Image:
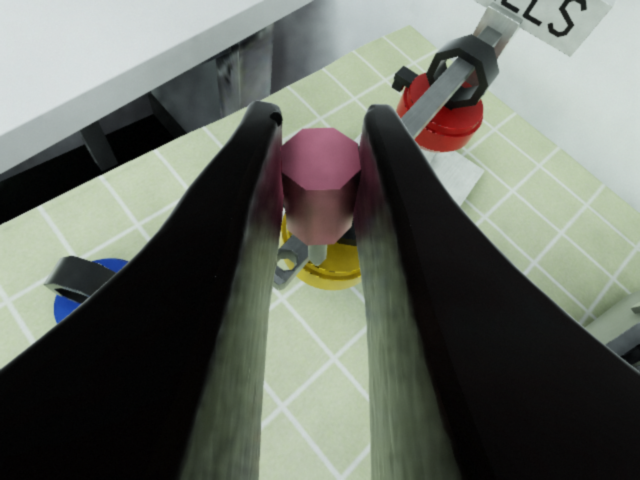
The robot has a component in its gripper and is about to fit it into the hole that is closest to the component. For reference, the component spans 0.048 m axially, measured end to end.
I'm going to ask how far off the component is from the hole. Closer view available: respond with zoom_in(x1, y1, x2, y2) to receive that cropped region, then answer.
zoom_in(240, 180, 390, 330)
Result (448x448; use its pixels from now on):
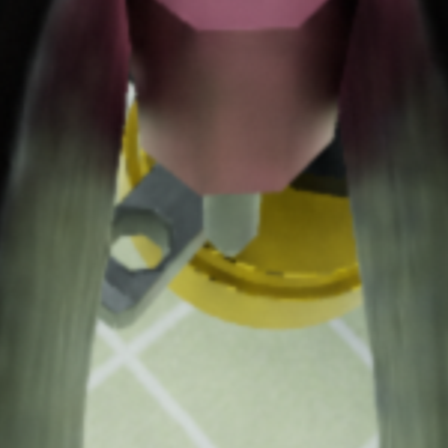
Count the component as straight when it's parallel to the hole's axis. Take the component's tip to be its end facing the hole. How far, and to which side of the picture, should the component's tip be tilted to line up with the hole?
8° to the left
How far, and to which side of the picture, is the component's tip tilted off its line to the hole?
8° to the right
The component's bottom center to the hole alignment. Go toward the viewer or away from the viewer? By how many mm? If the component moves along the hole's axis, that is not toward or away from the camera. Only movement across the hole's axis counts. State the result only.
Away, 2.7 mm
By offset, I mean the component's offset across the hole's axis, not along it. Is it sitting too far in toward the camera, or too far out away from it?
Too far in toward the camera
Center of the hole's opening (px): (139, 239)
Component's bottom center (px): (229, 247)
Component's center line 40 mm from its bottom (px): (238, 6)
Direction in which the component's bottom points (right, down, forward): [-0.02, 0.47, 0.88]
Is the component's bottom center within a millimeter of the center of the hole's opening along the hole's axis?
No
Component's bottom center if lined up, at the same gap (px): (148, 197)
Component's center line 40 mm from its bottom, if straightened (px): (316, 20)
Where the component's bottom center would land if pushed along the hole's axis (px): (214, 285)
